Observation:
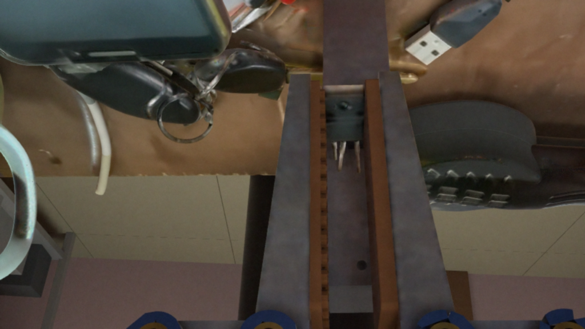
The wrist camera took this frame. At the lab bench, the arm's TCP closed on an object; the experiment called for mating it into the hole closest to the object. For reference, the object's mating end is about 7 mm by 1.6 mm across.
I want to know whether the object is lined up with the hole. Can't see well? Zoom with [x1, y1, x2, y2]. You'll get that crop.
[240, 80, 420, 260]
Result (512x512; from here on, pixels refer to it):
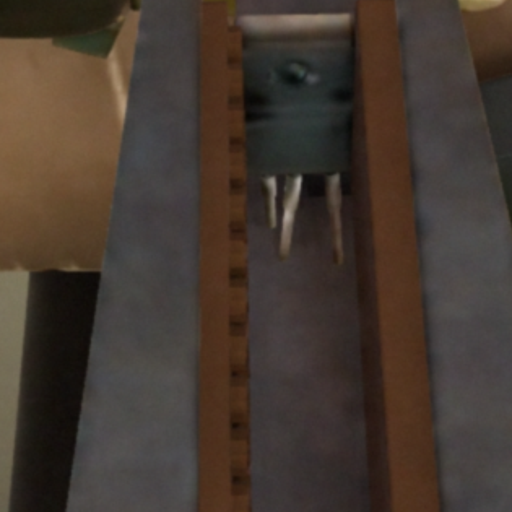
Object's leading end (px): (311, 261)
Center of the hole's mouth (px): (337, 185)
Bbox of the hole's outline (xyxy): [296, 172, 378, 197]
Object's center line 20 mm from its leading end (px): (294, 126)
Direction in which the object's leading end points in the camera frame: [0.15, 0.58, 0.80]
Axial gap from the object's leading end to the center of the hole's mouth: 0.18 cm
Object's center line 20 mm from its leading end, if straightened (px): (290, 141)
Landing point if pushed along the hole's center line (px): (313, 270)

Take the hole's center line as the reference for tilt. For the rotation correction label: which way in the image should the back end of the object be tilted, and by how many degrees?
Left, 2°

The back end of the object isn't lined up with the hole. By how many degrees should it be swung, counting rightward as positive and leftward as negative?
-2°

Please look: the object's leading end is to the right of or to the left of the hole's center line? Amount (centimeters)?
0.36 cm left

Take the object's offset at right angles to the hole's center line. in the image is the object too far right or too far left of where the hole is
too far left

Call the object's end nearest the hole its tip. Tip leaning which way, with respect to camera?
Toward the camera.

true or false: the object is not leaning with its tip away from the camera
true

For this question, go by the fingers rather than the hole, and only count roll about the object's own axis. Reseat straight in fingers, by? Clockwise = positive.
-3°

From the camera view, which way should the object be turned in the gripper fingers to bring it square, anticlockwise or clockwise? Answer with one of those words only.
anticlockwise

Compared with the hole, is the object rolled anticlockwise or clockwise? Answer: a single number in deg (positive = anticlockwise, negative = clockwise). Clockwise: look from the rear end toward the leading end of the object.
-1

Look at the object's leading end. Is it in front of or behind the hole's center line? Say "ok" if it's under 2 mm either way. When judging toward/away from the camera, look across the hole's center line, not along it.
In front

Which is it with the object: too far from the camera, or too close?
Too close to the camera, 9.2 mm.
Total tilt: 4°
